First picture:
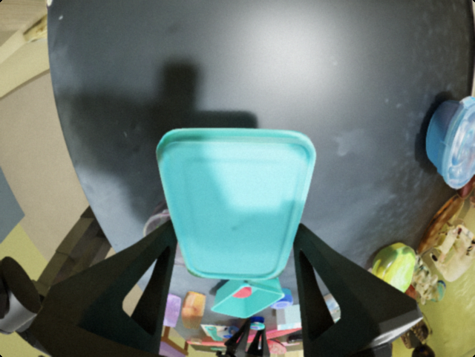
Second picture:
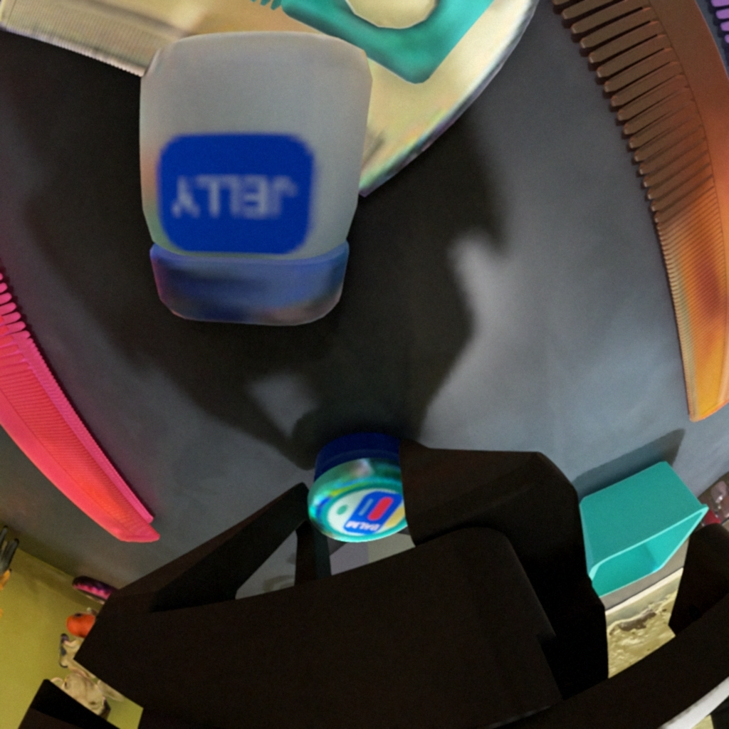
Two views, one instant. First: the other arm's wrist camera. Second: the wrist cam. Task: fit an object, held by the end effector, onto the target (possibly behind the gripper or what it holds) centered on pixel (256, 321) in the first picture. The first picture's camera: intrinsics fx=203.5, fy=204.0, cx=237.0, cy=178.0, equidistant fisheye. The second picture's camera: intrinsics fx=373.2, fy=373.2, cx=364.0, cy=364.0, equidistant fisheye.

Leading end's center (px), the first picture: (256, 324)
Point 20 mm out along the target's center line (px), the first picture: (256, 330)
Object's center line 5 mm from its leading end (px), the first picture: (255, 326)
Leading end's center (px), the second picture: (365, 497)
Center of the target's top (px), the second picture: (365, 481)
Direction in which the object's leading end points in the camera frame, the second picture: [-0.15, -0.52, 0.84]
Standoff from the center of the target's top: 7.1 mm
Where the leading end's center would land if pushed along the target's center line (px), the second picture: (364, 479)
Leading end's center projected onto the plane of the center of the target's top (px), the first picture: (256, 322)
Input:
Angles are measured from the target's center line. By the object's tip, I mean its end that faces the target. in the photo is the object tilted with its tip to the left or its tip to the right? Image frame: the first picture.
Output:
right
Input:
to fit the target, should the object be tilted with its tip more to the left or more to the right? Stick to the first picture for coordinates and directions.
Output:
left
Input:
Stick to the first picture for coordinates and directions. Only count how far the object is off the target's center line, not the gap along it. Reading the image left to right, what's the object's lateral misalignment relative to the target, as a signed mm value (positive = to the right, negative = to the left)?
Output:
-1.0 mm
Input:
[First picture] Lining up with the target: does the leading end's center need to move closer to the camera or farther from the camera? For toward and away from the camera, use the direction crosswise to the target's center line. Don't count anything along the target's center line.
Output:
Closer
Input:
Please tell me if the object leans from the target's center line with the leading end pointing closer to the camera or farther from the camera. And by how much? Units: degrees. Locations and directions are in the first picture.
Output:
Farther, 3 degrees
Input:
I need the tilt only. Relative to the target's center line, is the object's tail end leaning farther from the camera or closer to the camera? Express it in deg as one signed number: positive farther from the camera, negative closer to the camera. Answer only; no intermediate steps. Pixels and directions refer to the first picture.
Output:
-3
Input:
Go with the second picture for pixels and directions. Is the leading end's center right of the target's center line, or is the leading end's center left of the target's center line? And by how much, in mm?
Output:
Left, 0.5 mm
